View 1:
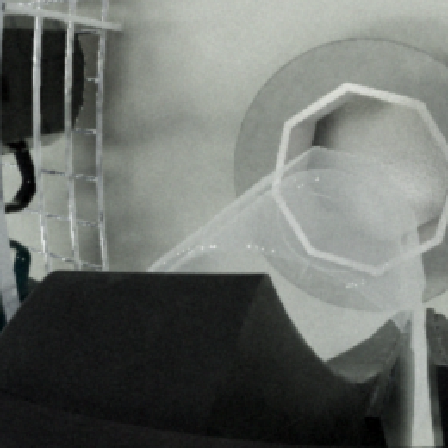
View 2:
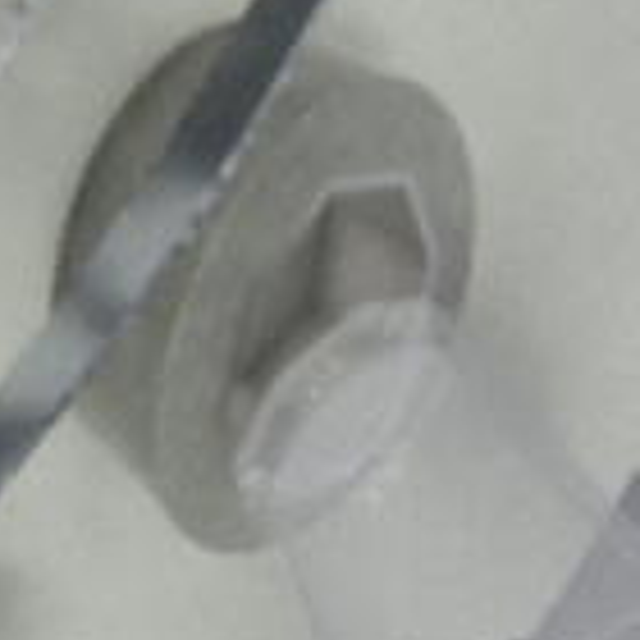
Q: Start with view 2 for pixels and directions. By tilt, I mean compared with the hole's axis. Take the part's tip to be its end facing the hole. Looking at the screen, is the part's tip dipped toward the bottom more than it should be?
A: No

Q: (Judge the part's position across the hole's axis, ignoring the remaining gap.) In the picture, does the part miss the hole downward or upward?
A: It misses downward in the picture.

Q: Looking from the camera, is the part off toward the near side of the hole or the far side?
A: Near side
